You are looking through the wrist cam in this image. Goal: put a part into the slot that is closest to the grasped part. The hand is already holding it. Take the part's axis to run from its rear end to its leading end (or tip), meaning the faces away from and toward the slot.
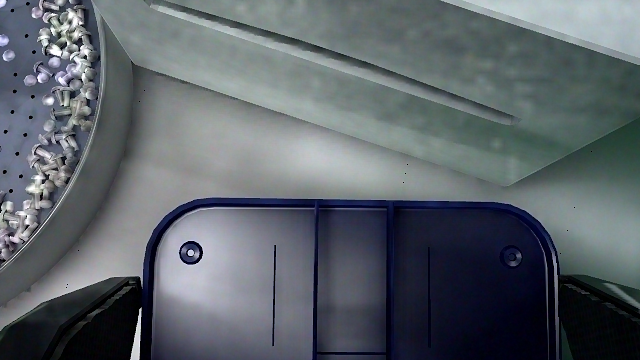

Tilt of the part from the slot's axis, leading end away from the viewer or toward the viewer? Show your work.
If it were straight, the part would be seen about 80° from end-on
It's seen about 86° from end-on
Its rear end leans 86 - 80 = 6° away from the viewer, so its leading end points toward the viewer
Answer: Toward

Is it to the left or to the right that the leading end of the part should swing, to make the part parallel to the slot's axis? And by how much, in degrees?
18° right

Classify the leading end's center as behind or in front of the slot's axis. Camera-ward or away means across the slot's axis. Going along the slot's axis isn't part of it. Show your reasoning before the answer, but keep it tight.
Leading end at (351, 199), slot at (330, 58)
Gap along the axis ≈ 23.0 mm
Pushed straight in, it lands at (391, 77)
Its miss has a component of 2.1 px toward the viewer
Scale that way ≈ 2.12 px/mm
Offset = 2.1 / 2.12 = 1.0 mm
Answer: In front
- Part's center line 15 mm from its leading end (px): (351, 288)
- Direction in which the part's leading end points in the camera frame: [0.01, -0.99, 0.10]
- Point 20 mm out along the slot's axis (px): (294, 163)
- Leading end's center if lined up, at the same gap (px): (288, 179)
